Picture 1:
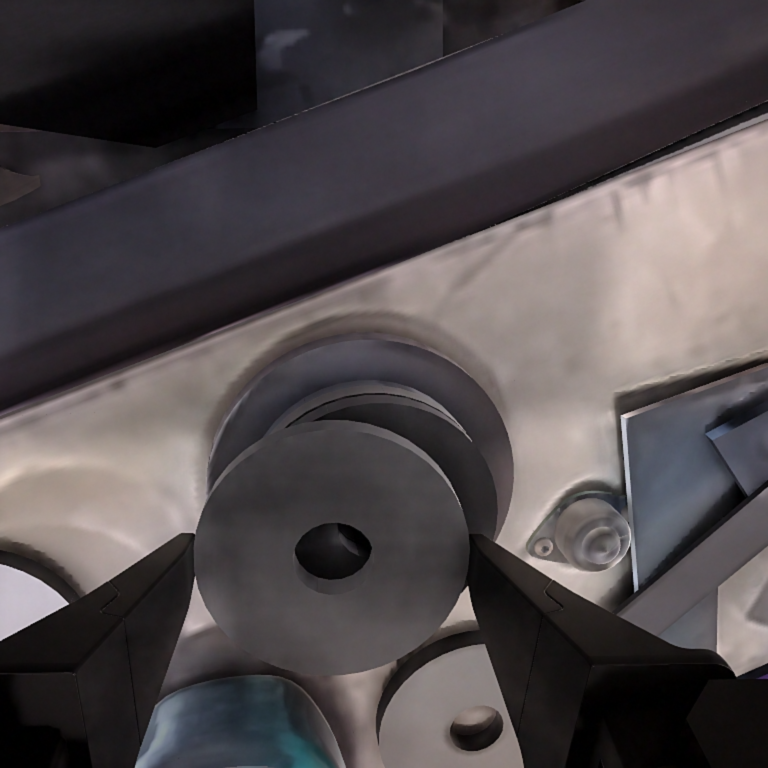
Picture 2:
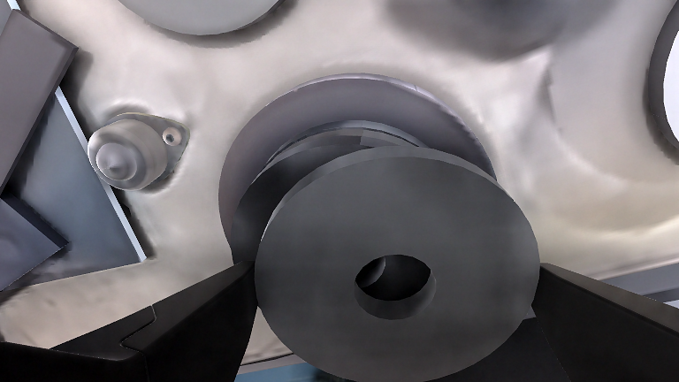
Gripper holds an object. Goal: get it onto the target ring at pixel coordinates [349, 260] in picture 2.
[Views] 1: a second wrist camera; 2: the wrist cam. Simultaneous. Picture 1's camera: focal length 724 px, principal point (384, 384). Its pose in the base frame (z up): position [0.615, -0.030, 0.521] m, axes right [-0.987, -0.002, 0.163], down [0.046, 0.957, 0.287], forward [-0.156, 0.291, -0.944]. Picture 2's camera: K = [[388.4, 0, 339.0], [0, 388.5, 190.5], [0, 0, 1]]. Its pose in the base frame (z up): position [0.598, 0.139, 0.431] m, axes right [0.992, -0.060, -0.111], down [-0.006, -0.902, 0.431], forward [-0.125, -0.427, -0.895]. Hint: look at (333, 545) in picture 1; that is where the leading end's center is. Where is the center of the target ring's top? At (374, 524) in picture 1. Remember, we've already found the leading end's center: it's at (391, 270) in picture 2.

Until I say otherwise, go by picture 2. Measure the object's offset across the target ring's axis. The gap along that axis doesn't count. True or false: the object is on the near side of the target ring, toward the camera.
True
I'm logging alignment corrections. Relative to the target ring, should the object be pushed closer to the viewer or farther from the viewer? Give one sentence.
It should be pushed farther from the viewer.
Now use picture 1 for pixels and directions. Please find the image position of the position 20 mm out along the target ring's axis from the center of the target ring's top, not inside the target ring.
(385, 560)
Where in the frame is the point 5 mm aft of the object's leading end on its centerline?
(333, 554)
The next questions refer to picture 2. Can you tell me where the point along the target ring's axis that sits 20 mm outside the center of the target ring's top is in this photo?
(342, 306)
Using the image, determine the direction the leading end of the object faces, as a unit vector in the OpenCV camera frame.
[0.02, -0.43, 0.90]
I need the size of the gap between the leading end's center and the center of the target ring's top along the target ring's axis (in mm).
7 mm
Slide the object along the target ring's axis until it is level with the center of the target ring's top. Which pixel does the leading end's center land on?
(391, 256)
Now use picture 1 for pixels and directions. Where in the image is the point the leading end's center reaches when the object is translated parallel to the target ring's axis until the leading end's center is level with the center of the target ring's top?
(330, 533)
